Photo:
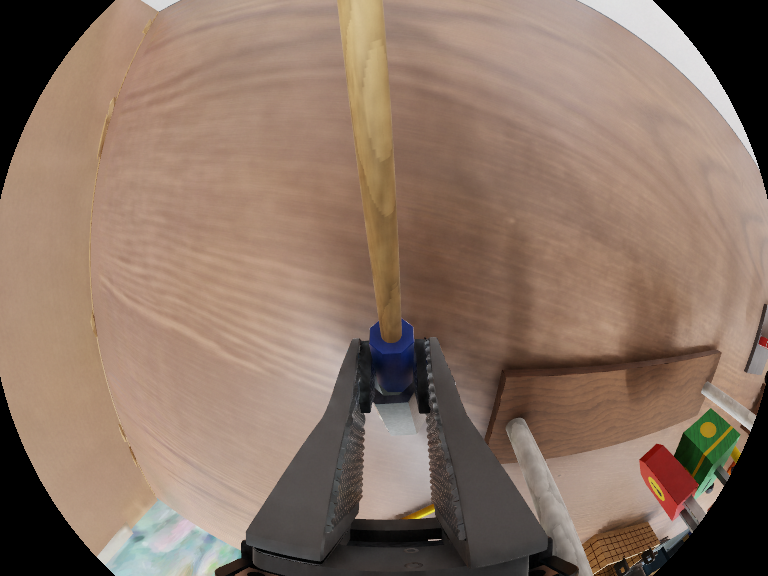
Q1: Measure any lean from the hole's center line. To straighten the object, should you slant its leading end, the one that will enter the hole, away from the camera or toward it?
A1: toward
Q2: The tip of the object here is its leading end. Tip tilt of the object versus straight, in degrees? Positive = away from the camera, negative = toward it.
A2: +9°
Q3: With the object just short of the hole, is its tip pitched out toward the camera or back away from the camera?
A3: Back away from the camera
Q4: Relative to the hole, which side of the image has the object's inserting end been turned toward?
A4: Left
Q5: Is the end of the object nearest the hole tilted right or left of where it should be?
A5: left
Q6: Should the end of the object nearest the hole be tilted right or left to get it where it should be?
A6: right
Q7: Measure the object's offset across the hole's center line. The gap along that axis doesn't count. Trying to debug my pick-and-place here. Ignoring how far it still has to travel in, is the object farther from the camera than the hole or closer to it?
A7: Closer
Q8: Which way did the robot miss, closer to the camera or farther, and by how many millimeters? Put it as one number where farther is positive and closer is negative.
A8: -1 mm
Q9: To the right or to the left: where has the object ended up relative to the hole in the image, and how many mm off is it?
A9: To the right, 2 mm
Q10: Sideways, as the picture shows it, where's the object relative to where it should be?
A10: Too far right
